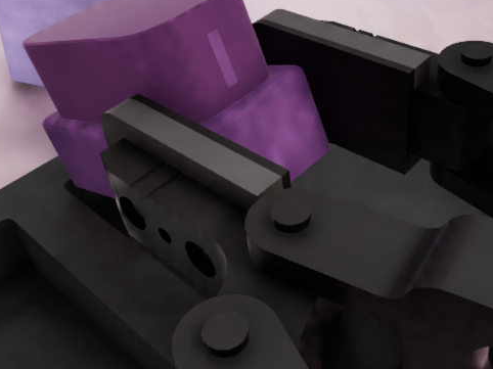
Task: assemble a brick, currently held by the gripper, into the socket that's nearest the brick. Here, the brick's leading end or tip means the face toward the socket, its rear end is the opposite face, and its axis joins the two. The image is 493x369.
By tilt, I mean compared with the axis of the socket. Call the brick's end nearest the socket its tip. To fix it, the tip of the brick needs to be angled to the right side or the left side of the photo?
It needs to be angled to the left side.
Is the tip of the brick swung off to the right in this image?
Yes.
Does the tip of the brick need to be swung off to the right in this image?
No.
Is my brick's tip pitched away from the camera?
No.
